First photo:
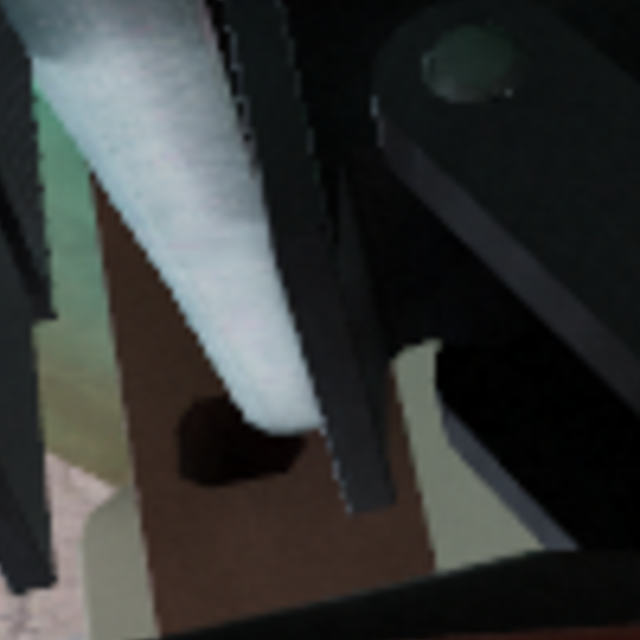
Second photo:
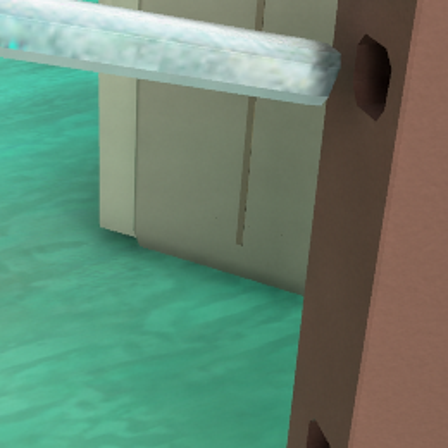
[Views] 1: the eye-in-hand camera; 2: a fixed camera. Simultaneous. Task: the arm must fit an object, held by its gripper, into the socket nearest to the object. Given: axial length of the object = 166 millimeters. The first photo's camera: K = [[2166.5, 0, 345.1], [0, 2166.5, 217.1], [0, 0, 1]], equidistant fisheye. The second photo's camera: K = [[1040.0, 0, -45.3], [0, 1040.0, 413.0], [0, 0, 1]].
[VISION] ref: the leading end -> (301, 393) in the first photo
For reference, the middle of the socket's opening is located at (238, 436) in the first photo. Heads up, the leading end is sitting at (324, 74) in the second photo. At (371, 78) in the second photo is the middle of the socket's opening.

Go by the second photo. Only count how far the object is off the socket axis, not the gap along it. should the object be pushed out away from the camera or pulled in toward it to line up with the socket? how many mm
pulled in toward the camera, 7 mm
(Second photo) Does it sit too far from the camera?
Yes.
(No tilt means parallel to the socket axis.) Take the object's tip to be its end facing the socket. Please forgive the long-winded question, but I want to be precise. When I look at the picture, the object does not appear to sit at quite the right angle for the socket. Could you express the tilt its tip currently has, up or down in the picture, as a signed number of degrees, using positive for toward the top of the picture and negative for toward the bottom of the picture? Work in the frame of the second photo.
-14°
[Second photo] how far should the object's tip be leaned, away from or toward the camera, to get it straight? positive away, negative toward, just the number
-5°
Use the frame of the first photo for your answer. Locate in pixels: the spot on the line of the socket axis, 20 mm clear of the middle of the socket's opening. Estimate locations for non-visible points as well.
(200, 337)
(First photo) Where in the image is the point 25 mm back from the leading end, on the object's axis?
(273, 332)
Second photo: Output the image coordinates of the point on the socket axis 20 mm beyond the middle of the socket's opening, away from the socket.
(210, 92)
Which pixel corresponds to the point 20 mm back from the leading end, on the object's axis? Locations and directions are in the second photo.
(177, 49)
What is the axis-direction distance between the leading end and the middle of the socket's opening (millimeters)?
4
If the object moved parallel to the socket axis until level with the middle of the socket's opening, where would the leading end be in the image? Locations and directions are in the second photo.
(352, 72)
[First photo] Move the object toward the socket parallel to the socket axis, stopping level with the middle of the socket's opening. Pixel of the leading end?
(306, 410)
